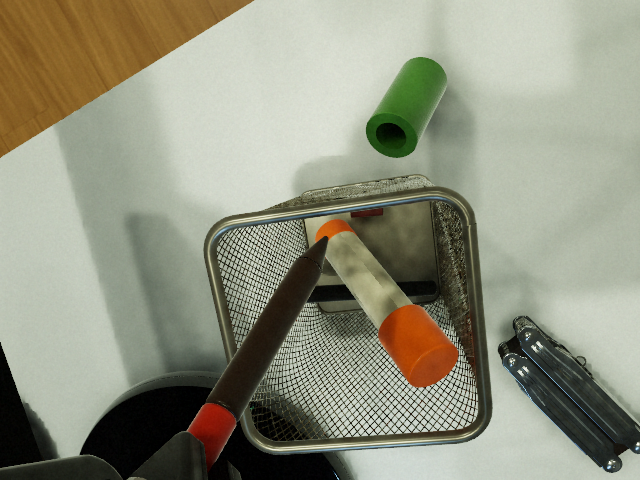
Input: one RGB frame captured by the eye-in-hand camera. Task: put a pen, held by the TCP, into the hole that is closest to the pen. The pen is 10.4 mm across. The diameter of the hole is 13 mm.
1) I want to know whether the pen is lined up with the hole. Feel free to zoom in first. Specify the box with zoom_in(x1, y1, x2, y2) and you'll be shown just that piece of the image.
zoom_in(240, 110, 490, 360)
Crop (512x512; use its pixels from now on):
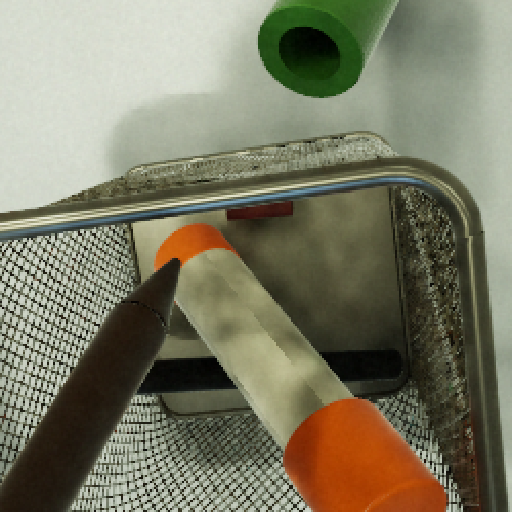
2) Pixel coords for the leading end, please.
[176, 261]
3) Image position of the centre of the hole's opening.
[309, 53]
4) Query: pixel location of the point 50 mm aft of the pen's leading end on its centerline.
[46, 478]
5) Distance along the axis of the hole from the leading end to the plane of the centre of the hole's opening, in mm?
56.0 mm
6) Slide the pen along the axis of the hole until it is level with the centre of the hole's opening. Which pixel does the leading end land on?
[287, 70]
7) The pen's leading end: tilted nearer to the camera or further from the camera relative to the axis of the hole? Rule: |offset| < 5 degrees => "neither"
further
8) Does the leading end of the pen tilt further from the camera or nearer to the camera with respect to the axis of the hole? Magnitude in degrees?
further, 6 degrees
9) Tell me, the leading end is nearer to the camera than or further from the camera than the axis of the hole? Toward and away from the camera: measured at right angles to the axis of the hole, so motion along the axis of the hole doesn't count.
further
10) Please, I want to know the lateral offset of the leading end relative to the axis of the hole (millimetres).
6.9 mm
